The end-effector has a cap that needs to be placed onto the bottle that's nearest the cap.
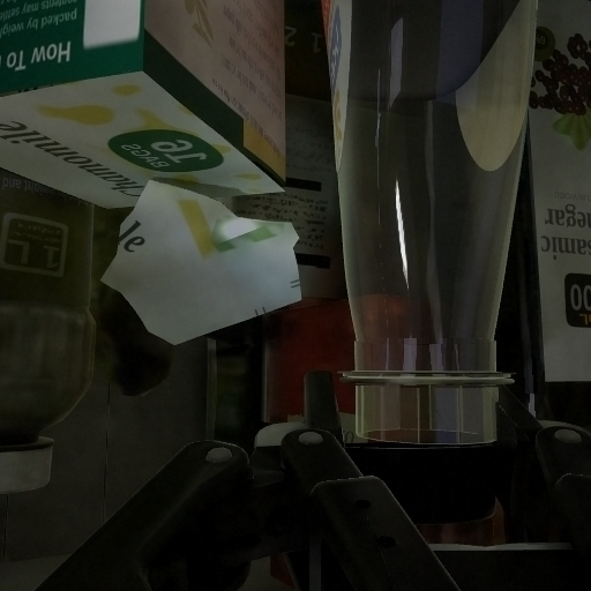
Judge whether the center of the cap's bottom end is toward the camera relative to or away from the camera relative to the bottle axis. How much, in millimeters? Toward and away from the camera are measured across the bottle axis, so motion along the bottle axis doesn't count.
Hard to tell from this view: somewhere between 3 mm toward and 9 mm away. I'd look again from closer, or from another side.

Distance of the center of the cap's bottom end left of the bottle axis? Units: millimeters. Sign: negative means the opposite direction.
4

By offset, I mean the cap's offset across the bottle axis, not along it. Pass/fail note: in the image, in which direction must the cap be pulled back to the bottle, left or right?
Right

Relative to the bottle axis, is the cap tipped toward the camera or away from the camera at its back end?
toward

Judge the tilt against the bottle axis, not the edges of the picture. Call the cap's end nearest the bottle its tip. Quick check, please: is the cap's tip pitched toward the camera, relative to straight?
No

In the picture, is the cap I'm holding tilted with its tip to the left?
Yes

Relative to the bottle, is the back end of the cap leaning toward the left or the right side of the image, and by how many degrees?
Toward the right side, 2 degrees

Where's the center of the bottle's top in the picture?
(425, 436)

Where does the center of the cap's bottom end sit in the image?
(408, 444)

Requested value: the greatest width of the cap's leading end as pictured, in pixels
166 px

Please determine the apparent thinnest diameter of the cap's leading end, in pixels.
7 px

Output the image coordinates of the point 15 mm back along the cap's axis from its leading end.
(411, 507)

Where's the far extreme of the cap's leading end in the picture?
(409, 441)

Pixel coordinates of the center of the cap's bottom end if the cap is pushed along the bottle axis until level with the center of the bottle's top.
(408, 435)
